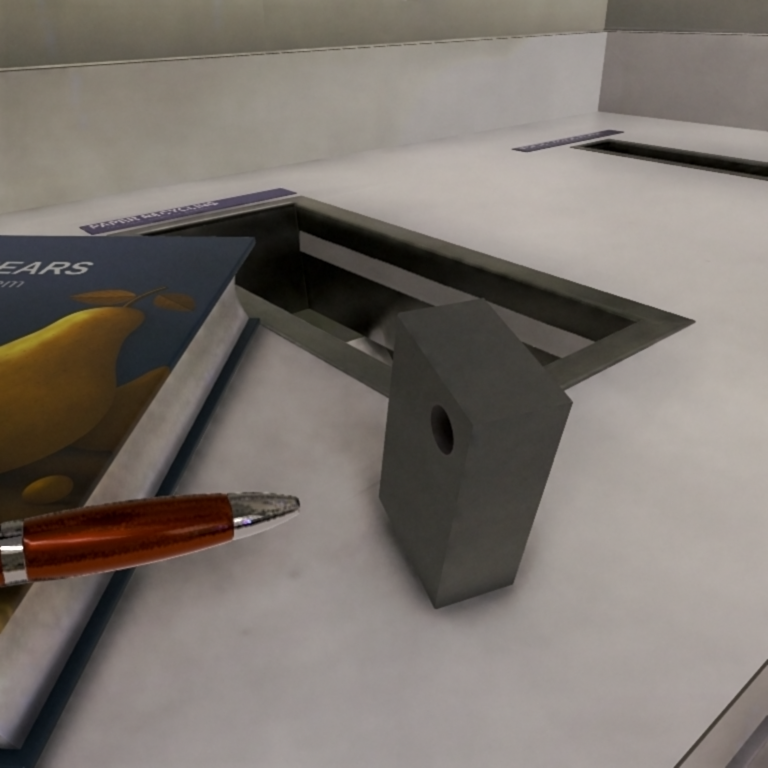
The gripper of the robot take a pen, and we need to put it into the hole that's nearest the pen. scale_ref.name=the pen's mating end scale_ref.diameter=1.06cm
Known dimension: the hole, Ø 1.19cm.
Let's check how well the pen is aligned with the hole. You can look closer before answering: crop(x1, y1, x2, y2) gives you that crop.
crop(140, 290, 580, 730)
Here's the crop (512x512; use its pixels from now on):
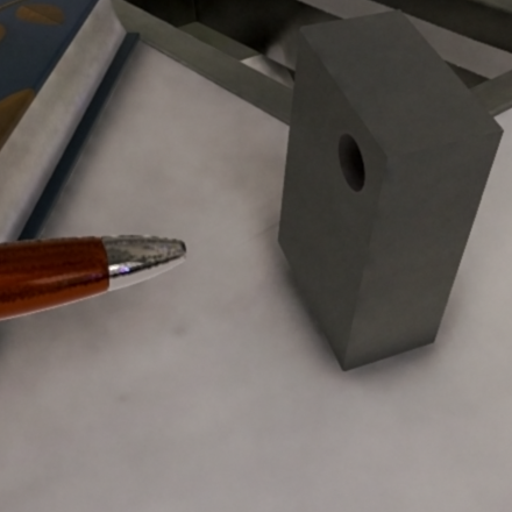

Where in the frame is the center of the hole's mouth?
(351, 162)

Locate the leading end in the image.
(184, 250)

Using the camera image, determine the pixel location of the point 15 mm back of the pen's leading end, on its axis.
(104, 263)

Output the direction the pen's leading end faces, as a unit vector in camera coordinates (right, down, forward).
[0.92, -0.10, 0.38]

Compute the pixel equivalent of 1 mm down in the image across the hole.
5.1

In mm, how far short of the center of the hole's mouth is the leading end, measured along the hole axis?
35.1 mm

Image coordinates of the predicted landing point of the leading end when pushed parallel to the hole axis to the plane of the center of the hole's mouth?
(353, 207)

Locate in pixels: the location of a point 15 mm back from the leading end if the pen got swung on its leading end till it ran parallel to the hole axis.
(104, 270)

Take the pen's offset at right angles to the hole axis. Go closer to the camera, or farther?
Closer.

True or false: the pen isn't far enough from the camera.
False

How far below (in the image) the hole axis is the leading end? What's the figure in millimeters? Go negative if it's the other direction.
+8.6

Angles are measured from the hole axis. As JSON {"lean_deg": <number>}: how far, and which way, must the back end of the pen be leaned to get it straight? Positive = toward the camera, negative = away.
{"lean_deg": -4}

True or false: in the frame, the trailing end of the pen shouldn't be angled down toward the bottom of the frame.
False

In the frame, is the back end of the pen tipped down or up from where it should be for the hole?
up
